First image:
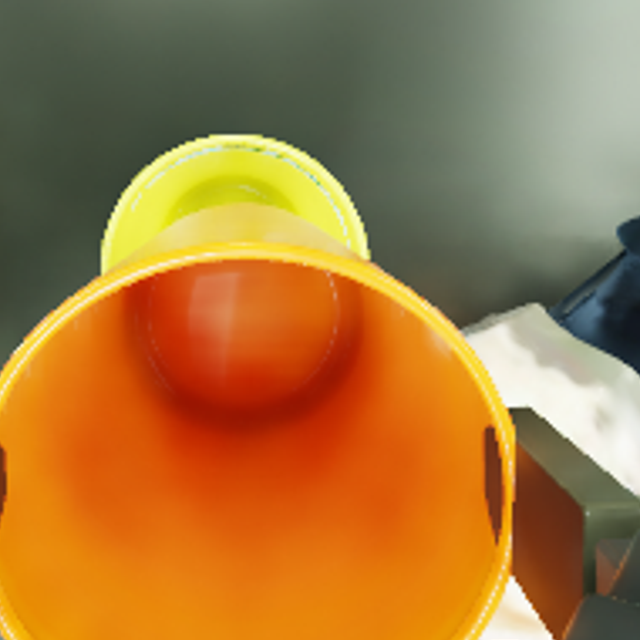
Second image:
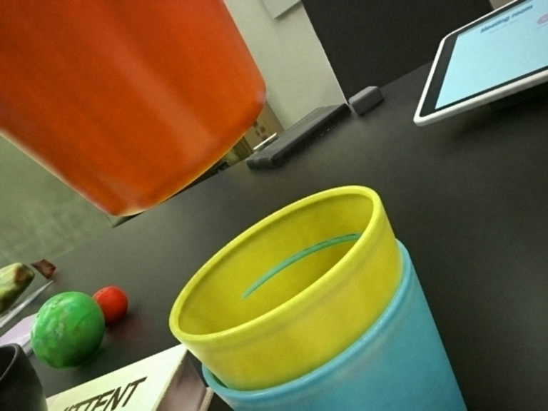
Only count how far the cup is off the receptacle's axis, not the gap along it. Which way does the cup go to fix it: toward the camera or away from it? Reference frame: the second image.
Away from the camera, 6.6 mm.

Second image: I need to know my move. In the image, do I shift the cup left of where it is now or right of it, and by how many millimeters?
Right of it, 3.1 mm

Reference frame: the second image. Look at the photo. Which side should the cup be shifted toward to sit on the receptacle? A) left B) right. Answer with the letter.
B

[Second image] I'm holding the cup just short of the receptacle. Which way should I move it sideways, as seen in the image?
Right.

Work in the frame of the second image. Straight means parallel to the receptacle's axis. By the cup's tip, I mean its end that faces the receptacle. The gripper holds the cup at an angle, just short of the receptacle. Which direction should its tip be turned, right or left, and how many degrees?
Left, 6 degrees

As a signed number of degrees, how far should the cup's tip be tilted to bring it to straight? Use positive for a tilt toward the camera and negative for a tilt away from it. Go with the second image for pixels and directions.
+8°

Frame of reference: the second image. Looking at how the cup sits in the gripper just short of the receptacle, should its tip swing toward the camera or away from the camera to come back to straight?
Its tip should swing 8° toward the camera.
